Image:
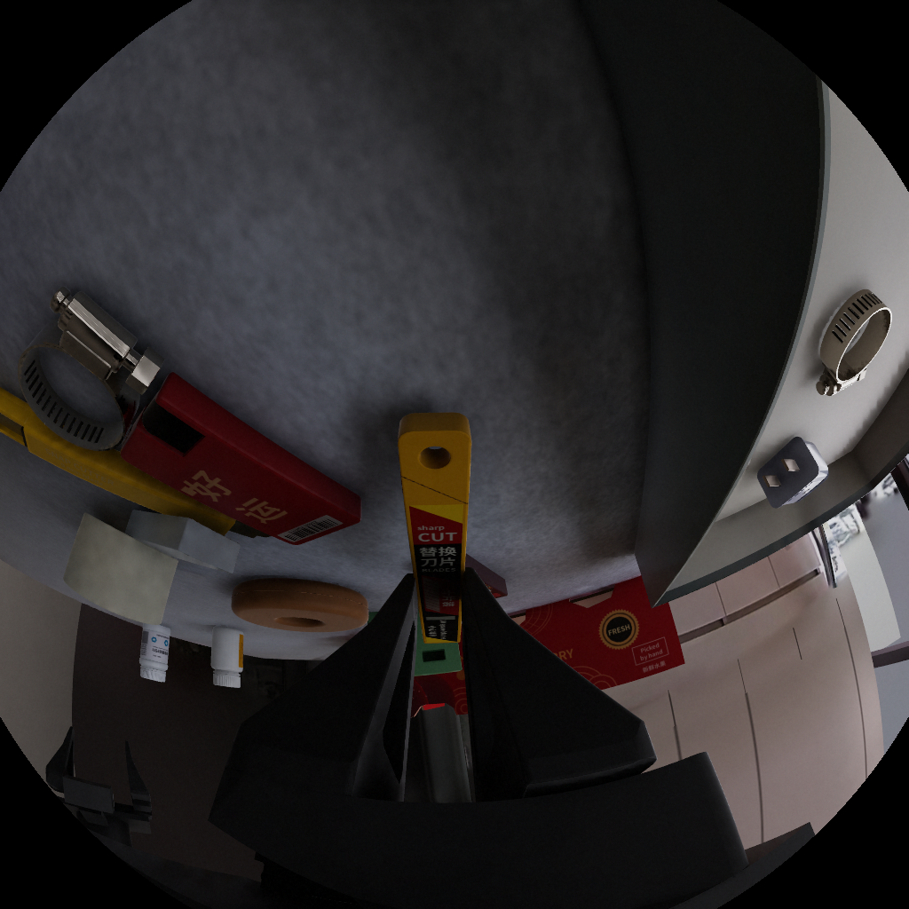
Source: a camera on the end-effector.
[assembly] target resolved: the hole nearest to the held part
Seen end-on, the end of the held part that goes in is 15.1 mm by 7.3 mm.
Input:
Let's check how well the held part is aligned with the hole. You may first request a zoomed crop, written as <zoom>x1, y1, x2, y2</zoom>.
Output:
<zoom>380, 550, 520, 690</zoom>
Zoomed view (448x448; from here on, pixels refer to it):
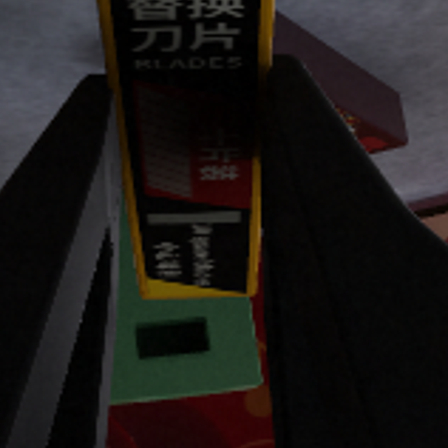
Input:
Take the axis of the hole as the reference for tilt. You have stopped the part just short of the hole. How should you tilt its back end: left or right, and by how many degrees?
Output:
Right, 4°
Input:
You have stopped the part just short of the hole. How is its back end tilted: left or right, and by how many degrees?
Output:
Left, 4°
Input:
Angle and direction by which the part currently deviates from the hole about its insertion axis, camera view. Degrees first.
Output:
6° clockwise
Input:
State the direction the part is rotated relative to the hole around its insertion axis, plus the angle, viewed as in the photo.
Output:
clockwise, 6°
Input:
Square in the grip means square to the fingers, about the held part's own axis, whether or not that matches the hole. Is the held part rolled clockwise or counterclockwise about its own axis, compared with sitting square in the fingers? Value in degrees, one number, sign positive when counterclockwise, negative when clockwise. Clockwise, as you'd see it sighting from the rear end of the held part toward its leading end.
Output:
2
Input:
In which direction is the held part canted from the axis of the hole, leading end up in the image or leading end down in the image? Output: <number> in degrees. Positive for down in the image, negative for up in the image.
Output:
15
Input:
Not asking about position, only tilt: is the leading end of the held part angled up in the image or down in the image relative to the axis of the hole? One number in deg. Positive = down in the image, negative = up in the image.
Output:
15
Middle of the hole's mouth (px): (172, 337)
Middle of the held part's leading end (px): (197, 274)
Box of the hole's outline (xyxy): [134, 316, 210, 359]
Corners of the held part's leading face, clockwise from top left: (139, 251), (253, 248), (256, 297), (139, 300)
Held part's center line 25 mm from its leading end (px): (193, 190)
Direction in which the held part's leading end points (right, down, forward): [-0.01, 0.79, 0.62]
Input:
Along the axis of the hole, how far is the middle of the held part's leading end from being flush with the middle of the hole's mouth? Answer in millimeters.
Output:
Hard to tell from nearly end-on: roughly 90 to 118 mm. A side view would settle it.
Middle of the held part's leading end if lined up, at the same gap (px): (197, 269)
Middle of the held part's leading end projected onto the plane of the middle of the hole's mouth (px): (172, 340)
